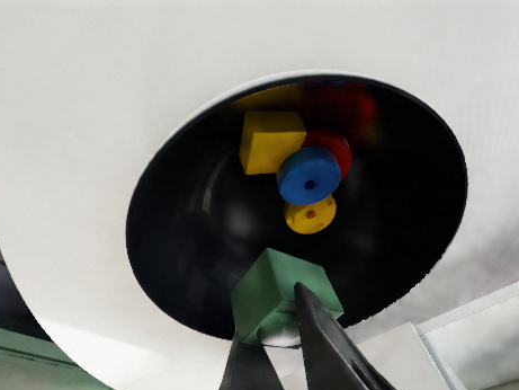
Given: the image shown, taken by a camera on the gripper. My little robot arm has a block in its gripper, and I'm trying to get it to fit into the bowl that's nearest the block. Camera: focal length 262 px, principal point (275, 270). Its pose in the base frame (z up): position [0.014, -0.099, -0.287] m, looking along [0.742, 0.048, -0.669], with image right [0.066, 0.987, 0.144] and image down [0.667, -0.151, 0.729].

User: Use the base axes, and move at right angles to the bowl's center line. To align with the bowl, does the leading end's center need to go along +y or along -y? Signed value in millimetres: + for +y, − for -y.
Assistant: +15
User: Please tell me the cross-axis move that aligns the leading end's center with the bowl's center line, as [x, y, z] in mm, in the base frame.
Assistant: [-3.0, 14.7, 0.0]
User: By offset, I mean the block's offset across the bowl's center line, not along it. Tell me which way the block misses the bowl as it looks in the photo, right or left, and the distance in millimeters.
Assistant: Left, 15 millimeters
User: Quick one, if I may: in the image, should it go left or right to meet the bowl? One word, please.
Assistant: right
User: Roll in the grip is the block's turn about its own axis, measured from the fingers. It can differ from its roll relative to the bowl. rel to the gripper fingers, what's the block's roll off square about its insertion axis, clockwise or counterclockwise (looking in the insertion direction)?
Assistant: counterclockwise
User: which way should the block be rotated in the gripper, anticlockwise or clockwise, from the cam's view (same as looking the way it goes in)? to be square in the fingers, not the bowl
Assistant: clockwise
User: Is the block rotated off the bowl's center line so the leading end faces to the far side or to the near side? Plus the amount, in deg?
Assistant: 2° to the near side
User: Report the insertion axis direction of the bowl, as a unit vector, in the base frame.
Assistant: [0.00, 0.00, -1.00]
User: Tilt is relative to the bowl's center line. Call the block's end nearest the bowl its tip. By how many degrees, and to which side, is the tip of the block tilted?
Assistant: 5° to the left
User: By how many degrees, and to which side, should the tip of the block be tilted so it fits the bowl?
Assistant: 5° to the right
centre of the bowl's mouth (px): (301, 266)
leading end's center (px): (276, 279)
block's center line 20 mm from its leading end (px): (286, 310)
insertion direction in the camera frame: [-0.14, -0.73, 0.67]
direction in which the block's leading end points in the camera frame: [-0.23, -0.73, 0.64]
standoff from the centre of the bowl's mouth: 4 mm
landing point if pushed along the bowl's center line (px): (275, 274)
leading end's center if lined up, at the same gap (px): (303, 272)
